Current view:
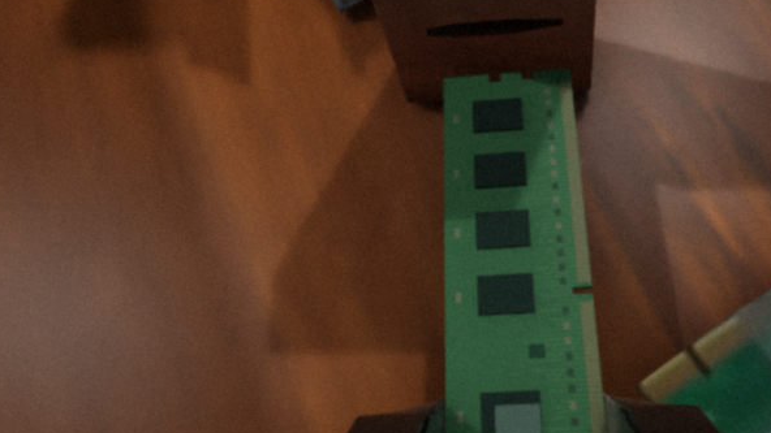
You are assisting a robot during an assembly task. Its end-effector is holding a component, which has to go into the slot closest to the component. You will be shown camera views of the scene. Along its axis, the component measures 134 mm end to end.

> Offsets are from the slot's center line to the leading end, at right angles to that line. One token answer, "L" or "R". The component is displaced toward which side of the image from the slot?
R
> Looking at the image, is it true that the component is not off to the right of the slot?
No
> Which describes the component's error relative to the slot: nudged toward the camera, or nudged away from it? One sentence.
It's nudged away from the camera.
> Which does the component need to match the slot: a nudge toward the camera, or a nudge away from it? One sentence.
It needs a nudge toward the camera.
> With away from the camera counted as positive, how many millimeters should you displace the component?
-2 mm
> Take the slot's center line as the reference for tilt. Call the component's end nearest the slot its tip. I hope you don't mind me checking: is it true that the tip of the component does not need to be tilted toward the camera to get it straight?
No
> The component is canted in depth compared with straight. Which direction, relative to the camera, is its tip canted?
Away from the camera
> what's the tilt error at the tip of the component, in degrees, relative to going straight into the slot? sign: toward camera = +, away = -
-3°
